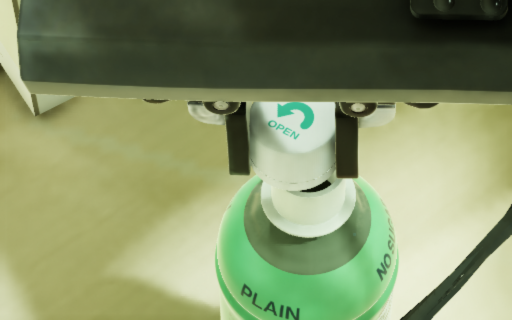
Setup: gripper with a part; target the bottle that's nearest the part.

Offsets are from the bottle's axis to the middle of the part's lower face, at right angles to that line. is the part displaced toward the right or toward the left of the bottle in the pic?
toward the left
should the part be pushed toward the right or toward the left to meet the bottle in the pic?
toward the right
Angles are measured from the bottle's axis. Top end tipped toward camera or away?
away
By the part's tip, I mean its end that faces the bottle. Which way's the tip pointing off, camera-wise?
Toward the camera.
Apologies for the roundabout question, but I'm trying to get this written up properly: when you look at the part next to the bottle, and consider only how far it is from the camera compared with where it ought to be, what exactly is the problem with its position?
It's too far from the camera
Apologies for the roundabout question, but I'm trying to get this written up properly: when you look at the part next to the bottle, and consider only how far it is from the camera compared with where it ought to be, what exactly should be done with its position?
Move it closer to the camera
